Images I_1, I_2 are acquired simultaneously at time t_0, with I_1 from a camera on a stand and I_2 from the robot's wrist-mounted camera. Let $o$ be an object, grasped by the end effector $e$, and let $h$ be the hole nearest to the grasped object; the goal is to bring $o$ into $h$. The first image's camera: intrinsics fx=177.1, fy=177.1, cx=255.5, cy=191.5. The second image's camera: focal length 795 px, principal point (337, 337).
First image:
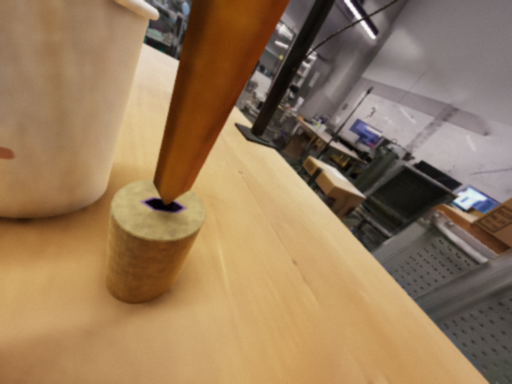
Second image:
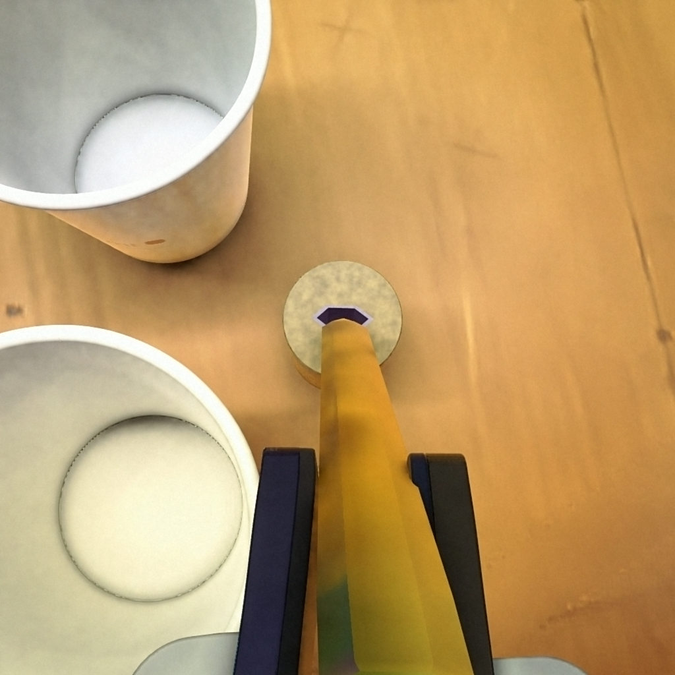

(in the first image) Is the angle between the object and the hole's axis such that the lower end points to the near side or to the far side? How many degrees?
Far side, 19 degrees
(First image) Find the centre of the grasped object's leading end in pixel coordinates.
(165, 204)
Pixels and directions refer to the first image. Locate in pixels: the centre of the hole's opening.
(164, 205)
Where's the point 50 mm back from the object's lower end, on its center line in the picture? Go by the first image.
(203, 105)
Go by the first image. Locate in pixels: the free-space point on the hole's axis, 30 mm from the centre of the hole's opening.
(183, 142)
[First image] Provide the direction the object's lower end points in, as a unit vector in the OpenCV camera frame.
[-0.52, 0.49, 0.70]
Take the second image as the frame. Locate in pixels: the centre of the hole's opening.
(342, 318)
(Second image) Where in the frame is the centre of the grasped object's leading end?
(343, 319)
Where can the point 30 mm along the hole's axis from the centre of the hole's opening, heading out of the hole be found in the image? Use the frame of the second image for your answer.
(346, 298)
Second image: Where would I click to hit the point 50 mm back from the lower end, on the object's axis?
(348, 352)
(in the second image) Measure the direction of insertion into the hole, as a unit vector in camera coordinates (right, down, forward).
[-0.02, 0.15, 0.99]
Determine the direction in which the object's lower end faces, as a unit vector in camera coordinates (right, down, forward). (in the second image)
[-0.02, -0.18, 0.98]
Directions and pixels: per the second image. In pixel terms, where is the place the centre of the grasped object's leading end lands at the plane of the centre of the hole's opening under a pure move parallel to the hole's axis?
(343, 319)
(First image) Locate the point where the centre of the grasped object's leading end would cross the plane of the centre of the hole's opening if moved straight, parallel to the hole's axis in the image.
(165, 205)
